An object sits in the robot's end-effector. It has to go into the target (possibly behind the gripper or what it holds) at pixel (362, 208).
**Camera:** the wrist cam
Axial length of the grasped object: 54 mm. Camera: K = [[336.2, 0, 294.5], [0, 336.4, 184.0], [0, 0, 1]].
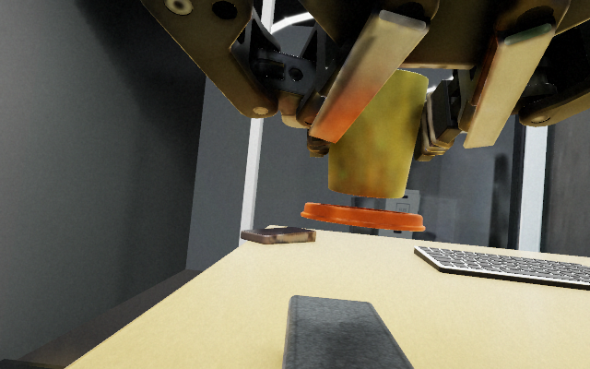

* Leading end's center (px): [364, 192]
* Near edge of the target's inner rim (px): [361, 209]
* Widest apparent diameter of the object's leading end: 76 px
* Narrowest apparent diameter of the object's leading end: 8 px
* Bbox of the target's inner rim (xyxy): [317, 204, 410, 213]
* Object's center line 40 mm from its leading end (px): [374, 109]
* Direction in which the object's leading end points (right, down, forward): [-0.09, 0.99, 0.10]
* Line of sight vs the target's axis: 89°
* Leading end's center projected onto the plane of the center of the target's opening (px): [363, 208]

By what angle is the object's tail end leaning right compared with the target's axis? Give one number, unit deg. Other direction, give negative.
1

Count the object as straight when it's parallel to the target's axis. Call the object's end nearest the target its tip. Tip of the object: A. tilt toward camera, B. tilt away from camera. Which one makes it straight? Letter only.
A

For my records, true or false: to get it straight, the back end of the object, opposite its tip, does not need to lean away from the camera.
False

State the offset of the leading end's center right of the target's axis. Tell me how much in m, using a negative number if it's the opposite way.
0.0006
